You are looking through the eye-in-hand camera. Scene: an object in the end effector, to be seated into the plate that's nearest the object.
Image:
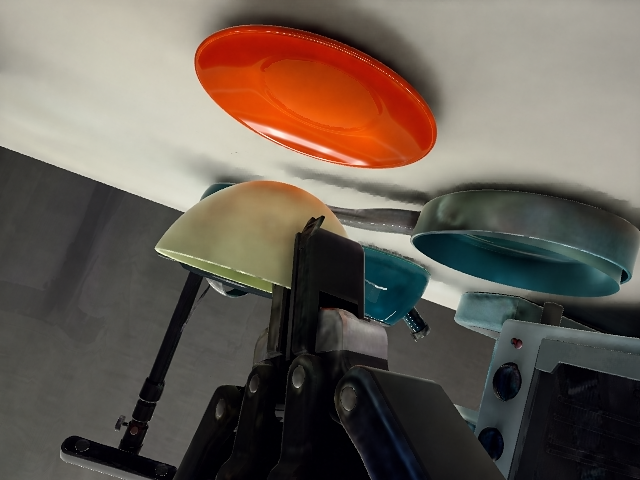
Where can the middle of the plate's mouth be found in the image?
(317, 115)
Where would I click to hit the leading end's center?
(292, 191)
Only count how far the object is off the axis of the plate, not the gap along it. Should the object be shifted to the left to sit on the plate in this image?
Yes
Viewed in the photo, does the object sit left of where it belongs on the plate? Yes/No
No
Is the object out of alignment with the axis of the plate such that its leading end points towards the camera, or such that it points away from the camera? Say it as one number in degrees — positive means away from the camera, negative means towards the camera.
+1.3
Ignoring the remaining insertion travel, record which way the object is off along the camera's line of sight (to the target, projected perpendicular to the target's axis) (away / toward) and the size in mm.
Away, 5.0 mm
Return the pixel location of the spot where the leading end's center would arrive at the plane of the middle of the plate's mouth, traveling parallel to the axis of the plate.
(317, 121)
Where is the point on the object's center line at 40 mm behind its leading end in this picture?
(260, 284)
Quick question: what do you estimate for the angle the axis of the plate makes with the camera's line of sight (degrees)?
64.4°
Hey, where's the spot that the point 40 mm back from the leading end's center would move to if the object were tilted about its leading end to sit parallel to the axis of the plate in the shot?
(259, 284)
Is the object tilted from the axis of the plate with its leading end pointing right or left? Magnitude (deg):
Left, 0.8°
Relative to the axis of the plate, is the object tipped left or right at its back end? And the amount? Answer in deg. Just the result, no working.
Right, 0.8°
